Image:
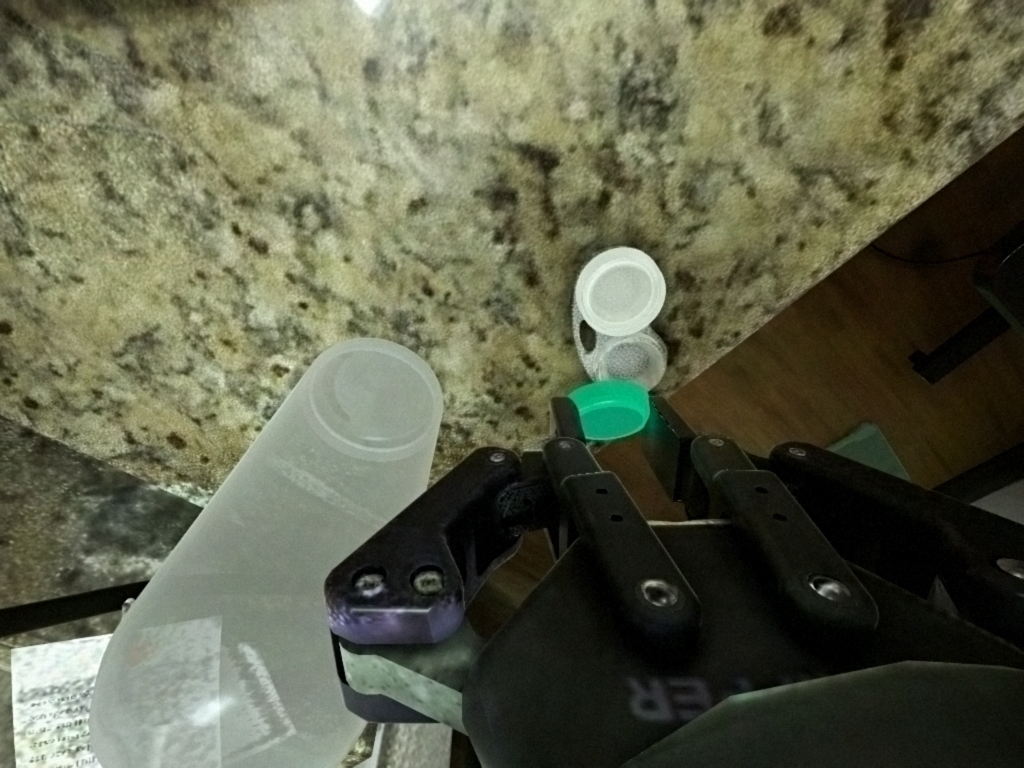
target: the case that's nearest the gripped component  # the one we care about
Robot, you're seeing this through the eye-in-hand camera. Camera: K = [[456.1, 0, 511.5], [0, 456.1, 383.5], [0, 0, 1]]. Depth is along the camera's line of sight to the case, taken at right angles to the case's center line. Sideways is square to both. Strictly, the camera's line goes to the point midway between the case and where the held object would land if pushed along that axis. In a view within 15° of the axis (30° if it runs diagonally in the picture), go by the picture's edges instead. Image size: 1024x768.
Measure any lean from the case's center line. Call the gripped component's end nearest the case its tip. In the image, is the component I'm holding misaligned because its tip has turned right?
Yes
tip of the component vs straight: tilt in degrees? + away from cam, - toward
-24°
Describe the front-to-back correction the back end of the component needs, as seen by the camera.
Leaning toward the camera
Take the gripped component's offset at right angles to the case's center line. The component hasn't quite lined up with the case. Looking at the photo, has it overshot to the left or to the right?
It has overshot to the left.
